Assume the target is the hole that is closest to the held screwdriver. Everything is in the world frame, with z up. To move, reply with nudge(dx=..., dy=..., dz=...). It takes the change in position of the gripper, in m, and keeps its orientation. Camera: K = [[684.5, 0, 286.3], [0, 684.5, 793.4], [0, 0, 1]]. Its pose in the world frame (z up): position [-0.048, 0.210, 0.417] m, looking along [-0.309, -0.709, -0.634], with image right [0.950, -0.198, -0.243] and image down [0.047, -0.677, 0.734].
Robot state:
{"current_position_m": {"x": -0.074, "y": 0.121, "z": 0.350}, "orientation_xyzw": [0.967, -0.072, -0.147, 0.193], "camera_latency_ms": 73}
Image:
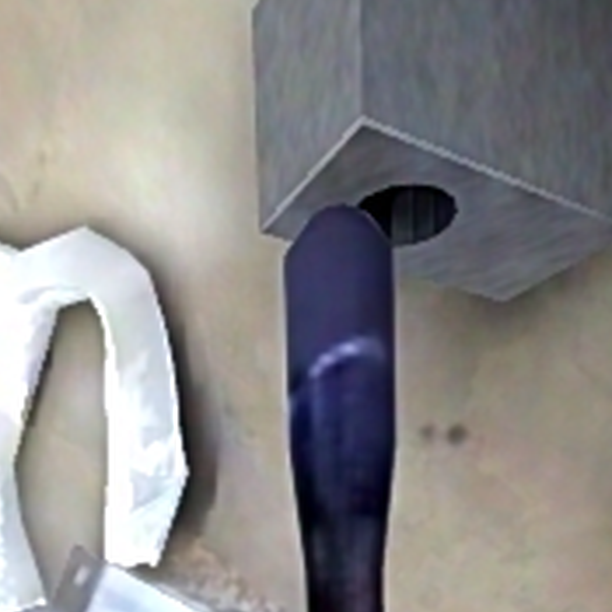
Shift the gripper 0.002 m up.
nudge(dx=0.000, dy=0.000, dz=0.002)
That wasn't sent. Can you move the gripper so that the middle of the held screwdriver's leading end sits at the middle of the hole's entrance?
nudge(dx=0.007, dy=-0.003, dz=-0.016)
